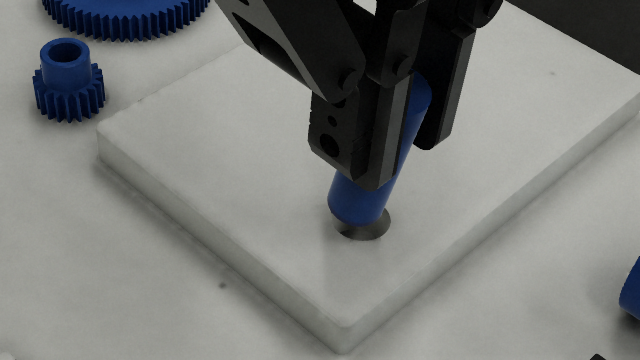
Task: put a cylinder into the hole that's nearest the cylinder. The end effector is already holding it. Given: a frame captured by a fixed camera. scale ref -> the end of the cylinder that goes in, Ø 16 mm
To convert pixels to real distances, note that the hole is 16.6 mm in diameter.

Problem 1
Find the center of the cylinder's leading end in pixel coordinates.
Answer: [354, 203]

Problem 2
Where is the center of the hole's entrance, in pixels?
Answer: [360, 218]

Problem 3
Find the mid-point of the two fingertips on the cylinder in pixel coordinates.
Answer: [384, 126]

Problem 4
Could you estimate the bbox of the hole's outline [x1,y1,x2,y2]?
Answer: [331, 197, 390, 240]

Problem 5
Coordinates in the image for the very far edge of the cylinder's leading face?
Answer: [358, 180]

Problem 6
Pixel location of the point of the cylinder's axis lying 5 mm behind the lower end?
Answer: [359, 193]

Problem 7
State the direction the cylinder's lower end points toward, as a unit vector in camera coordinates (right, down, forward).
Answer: [-0.20, 0.58, 0.79]

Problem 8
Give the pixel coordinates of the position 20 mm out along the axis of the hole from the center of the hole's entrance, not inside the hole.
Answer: [367, 167]

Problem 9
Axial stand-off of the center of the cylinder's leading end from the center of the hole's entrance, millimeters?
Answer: 8 mm

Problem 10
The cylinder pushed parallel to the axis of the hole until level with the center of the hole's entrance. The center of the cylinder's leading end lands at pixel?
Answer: [352, 222]

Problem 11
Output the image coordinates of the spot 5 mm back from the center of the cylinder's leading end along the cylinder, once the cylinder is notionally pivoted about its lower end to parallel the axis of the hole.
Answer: [356, 190]

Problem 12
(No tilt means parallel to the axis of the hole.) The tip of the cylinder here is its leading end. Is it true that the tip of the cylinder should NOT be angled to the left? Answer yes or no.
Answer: yes

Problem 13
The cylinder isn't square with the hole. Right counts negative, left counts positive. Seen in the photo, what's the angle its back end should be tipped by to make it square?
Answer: 9°

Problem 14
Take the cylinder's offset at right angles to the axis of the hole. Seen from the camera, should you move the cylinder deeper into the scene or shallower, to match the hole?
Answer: Deeper

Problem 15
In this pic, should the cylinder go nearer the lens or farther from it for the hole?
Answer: Farther

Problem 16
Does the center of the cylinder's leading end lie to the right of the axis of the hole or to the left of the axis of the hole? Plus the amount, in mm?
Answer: Left, 2 mm

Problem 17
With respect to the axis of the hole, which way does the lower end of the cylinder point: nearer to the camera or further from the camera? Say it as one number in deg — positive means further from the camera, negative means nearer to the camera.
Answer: 8

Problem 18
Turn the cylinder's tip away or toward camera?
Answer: toward

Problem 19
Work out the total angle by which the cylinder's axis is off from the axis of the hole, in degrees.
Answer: 12°
